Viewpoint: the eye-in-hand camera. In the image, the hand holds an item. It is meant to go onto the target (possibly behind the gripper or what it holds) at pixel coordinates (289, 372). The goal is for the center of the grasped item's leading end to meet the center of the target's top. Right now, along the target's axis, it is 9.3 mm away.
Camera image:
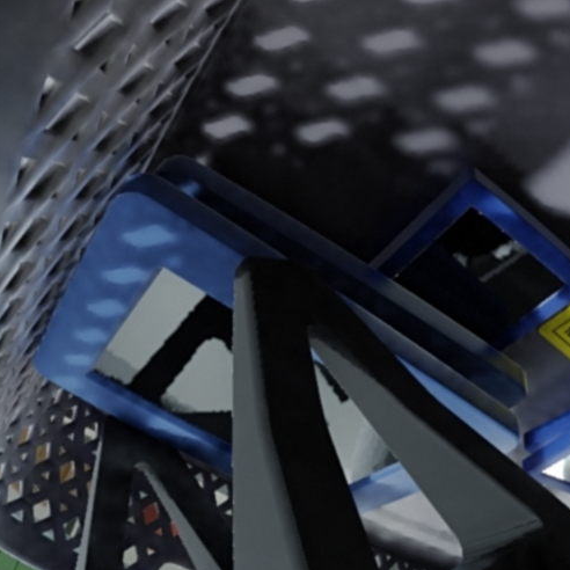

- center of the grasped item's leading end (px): x=268, y=388
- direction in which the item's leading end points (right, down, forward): [0.21, -0.69, 0.69]
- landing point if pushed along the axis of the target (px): x=276, y=359
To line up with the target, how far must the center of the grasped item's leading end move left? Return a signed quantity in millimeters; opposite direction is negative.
-4
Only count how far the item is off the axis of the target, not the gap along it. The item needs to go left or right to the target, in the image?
Right
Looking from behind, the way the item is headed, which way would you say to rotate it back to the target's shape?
Counterclockwise.
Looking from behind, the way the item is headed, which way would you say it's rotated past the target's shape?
Clockwise.
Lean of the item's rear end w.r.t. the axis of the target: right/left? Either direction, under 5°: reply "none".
none
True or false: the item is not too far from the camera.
True
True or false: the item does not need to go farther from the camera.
False
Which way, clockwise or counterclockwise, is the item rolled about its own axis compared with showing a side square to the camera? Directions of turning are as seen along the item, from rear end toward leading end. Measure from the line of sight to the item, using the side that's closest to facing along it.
clockwise
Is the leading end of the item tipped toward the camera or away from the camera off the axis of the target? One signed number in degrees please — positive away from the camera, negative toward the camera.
0
